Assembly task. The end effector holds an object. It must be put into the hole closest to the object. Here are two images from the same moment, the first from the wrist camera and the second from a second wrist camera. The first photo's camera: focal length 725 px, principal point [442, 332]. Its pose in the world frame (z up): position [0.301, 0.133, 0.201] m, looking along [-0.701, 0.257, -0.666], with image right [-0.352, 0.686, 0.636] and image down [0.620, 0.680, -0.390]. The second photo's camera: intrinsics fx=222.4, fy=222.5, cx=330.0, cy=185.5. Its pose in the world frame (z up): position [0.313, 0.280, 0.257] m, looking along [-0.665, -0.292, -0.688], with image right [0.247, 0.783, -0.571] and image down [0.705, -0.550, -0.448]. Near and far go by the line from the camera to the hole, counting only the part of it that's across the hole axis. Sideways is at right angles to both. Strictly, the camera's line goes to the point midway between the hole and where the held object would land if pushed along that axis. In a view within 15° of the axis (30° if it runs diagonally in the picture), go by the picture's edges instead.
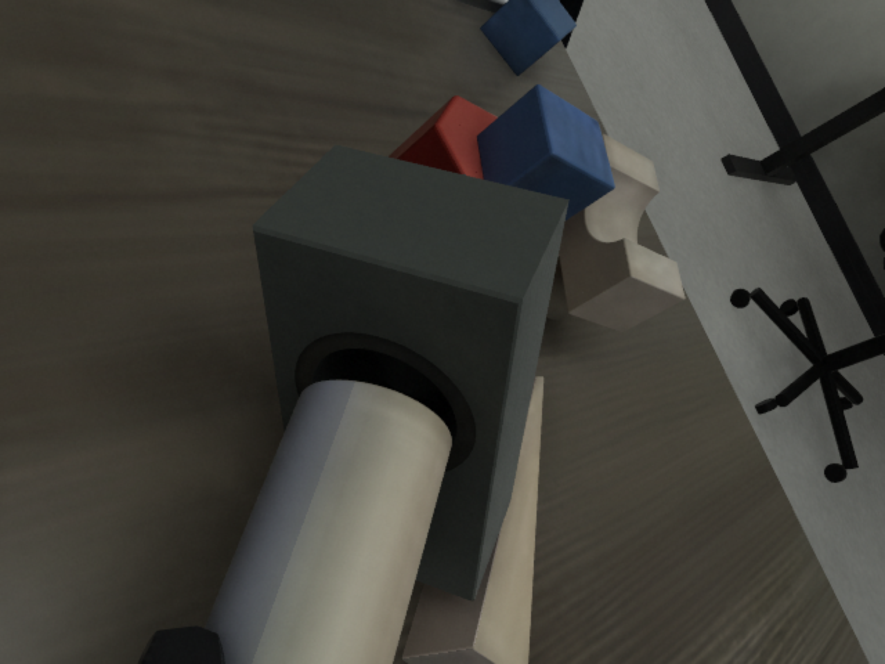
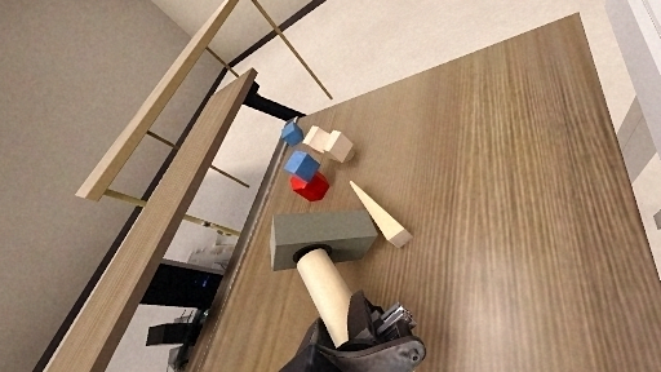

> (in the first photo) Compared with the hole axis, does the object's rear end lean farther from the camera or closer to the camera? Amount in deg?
farther, 12 degrees
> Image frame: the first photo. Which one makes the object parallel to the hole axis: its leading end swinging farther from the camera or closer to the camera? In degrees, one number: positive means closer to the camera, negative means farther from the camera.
-12
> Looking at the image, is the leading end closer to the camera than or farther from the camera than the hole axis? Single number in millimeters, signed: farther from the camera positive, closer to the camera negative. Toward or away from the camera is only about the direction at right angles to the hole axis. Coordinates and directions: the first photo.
-2.6
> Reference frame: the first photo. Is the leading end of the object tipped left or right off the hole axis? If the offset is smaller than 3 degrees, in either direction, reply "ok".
left
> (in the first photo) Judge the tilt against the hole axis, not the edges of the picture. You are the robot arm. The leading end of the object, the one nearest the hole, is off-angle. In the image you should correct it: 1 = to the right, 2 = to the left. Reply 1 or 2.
1
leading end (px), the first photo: [376, 419]
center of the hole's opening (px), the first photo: [382, 409]
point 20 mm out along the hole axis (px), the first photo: [335, 489]
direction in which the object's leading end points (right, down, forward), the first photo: [0.25, -0.81, 0.53]
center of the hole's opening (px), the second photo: [312, 254]
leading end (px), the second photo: [311, 259]
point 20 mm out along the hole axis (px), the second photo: [317, 275]
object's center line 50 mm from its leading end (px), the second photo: [340, 311]
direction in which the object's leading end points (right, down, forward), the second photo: [-0.50, -0.60, 0.62]
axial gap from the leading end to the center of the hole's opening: 4.6 mm
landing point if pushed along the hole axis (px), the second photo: [310, 254]
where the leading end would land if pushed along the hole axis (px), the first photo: [386, 402]
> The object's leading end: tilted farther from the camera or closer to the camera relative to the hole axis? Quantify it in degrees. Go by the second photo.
farther, 2 degrees
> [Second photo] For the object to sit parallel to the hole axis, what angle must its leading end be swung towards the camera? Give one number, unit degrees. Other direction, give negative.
+2
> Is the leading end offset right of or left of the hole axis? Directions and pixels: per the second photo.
left
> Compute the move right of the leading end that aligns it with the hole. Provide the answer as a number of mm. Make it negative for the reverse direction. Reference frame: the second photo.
+2.1
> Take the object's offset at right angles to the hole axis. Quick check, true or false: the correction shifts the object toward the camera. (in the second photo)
False
